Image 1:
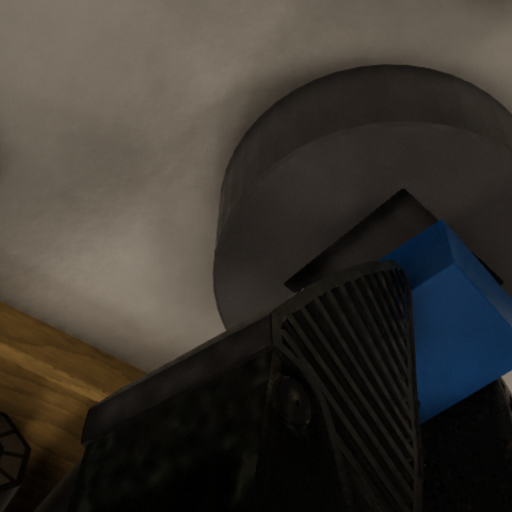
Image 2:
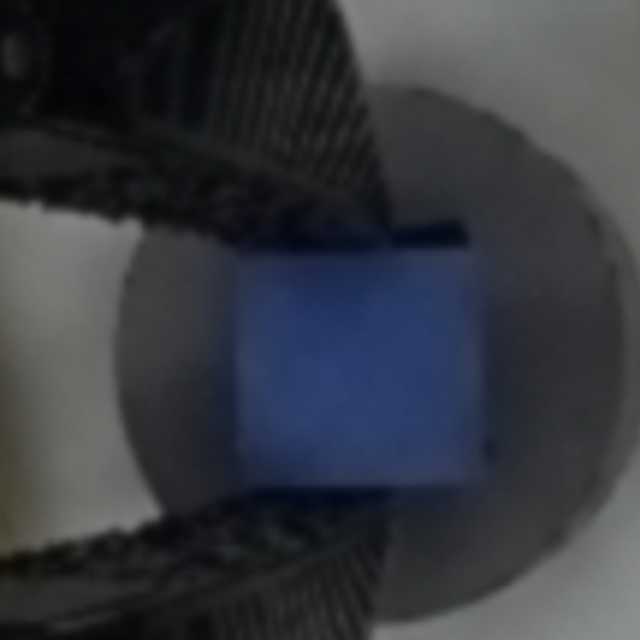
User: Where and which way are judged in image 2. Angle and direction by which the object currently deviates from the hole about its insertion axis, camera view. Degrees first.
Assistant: 5.5° clockwise
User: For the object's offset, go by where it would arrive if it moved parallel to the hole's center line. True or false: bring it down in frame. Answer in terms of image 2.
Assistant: False
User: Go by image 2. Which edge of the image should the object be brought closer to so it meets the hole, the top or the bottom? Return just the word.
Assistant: top
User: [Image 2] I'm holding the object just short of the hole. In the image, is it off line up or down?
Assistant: down
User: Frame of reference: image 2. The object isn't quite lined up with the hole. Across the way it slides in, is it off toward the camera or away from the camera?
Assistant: toward
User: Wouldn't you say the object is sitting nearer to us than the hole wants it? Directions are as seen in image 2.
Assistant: Yes
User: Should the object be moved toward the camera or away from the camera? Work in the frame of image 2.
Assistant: away from the camera
